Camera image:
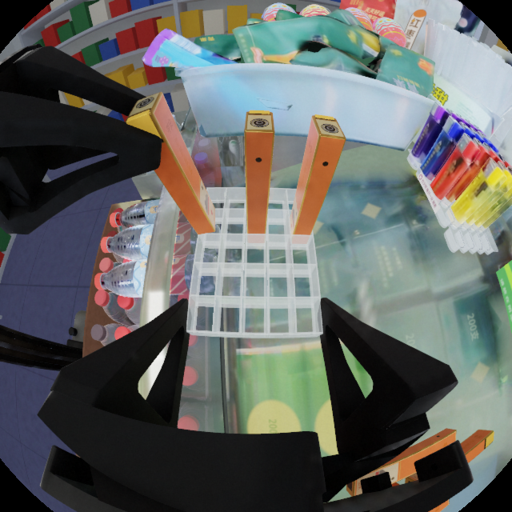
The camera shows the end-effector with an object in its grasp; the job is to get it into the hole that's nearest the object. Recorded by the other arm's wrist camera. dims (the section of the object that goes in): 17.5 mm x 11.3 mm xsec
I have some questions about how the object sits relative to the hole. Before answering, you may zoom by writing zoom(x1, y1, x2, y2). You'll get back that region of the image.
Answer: zoom(110, 140, 270, 300)
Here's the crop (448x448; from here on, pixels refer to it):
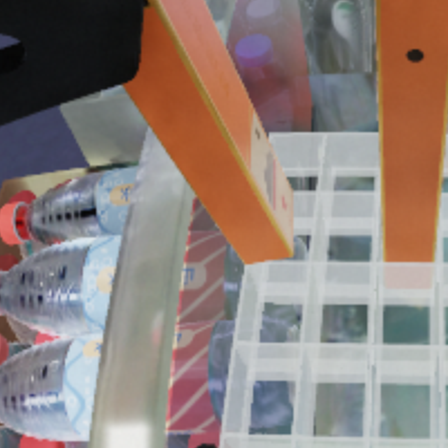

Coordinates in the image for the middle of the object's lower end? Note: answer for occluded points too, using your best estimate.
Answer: (269,227)

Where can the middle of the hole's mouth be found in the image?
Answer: (283,226)

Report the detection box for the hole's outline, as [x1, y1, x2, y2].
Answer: [249, 193, 315, 260]

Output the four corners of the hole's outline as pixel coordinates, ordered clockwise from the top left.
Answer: (260,194), (315,193), (308,260), (249,260)

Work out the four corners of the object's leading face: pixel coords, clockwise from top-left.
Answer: (246,200), (293,190), (295,258), (244,266)

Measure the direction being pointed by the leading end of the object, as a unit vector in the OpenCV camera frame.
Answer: [0.11, 0.39, 0.91]

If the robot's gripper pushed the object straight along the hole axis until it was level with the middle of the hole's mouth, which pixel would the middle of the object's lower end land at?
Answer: (271,235)

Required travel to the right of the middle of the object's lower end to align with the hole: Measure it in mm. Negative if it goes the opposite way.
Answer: +3

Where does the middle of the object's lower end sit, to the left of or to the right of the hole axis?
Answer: Left

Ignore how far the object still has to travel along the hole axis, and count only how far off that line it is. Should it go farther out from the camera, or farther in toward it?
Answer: Farther out from the camera, 2 mm.

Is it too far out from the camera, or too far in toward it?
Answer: Too far in toward the camera, 2 mm.

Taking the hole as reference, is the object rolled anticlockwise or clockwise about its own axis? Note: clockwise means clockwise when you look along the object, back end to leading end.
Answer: Anticlockwise

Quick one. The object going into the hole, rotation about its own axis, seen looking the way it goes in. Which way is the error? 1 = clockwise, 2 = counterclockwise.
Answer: 2

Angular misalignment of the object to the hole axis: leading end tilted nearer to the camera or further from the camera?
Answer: Further

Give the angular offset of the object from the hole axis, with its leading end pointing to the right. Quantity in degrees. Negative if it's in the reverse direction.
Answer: +8

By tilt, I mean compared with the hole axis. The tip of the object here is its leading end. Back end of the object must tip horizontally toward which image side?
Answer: Right
